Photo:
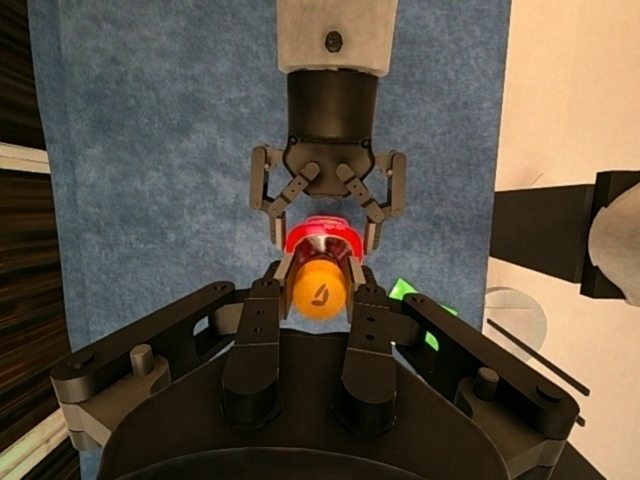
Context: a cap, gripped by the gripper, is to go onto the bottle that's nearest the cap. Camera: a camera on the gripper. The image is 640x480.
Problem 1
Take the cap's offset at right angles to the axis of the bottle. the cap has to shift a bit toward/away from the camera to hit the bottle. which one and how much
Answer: toward, 2 mm

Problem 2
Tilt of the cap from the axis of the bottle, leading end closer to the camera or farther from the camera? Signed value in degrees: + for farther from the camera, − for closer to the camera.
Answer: -8

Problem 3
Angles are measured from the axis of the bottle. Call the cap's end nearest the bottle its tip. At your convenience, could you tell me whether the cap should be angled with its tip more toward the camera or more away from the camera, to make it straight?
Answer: Away

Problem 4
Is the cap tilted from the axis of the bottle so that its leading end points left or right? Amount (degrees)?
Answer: Left, 2°
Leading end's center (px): [320, 283]
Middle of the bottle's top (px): [321, 277]
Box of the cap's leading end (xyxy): [295, 259, 344, 305]
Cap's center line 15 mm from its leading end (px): [319, 294]
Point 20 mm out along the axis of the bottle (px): [320, 287]
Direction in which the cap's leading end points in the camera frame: [0.02, -0.27, 0.96]
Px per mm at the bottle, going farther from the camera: 1.6
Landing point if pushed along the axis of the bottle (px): [320, 281]
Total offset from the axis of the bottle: 2 mm
